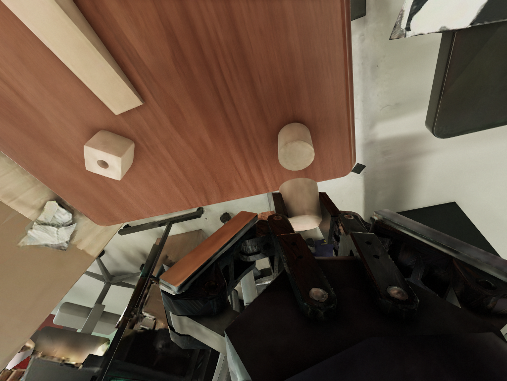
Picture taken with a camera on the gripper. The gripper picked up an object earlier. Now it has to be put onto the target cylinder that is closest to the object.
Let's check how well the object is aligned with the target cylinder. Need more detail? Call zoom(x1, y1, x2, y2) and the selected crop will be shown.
zoom(210, 120, 340, 250)
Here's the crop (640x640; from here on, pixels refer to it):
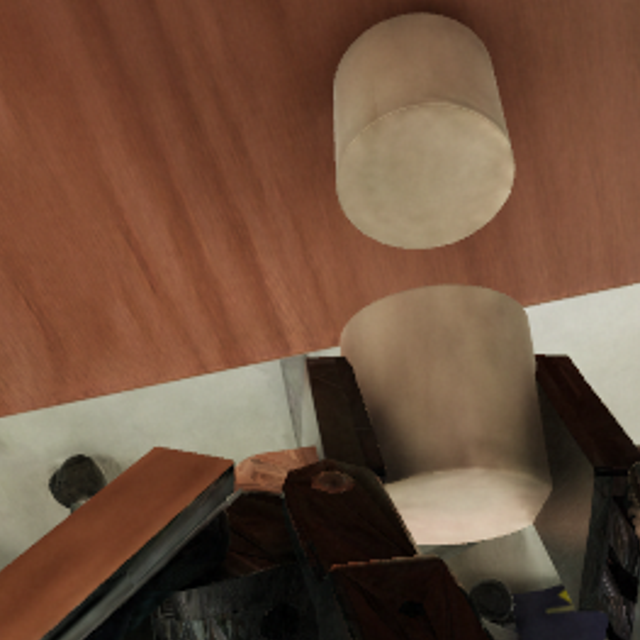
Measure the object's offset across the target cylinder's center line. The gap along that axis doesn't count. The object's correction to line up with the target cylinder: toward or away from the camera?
Toward
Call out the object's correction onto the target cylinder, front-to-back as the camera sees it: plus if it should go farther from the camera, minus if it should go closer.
-12.1 mm
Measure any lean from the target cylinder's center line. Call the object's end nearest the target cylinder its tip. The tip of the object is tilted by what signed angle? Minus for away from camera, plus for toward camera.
+17°
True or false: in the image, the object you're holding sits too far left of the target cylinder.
True
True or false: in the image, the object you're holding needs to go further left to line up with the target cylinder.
False
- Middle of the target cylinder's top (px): [424, 181]
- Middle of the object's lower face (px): [432, 333]
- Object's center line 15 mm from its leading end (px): [443, 420]
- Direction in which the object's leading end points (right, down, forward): [-0.01, -0.86, 0.50]
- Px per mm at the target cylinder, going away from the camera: 5.0
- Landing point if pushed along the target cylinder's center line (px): [420, 240]
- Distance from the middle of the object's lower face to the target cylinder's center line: 12.3 mm
